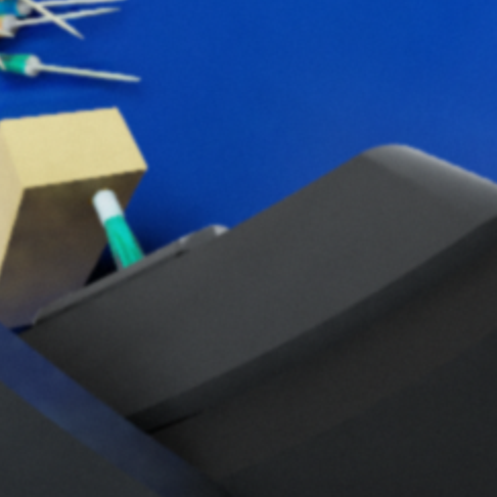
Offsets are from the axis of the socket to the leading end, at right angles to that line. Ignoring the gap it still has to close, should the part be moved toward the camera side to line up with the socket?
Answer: No
